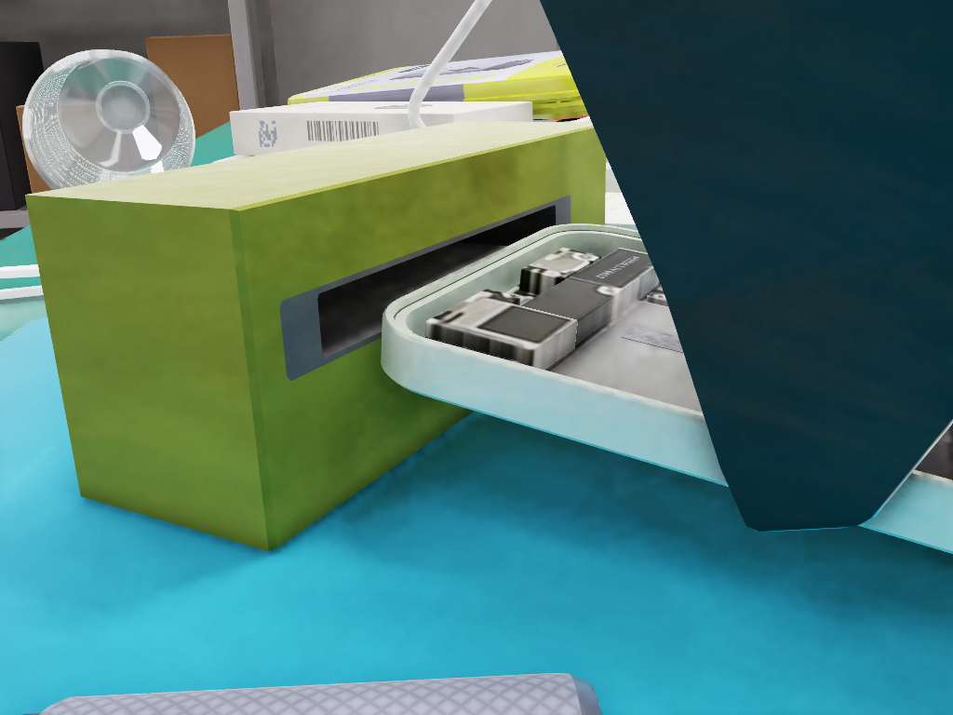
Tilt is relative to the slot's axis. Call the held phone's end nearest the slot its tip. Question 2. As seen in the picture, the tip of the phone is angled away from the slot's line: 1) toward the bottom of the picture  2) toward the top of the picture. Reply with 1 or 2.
2

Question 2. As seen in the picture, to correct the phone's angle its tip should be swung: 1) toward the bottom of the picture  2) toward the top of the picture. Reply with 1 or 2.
1

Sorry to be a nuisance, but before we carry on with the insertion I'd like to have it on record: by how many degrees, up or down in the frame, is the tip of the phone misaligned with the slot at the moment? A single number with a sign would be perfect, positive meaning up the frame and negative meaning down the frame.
+6.8°

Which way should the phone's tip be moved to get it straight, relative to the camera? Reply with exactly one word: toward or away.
away

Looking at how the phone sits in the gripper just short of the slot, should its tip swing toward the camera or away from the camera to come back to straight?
Its tip should swing 2.6° away from the camera.

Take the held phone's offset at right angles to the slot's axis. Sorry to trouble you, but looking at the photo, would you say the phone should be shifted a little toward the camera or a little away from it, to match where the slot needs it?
toward

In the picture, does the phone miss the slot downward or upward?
It misses downward in the picture.

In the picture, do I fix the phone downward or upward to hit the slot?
Fix it upward in the picture.
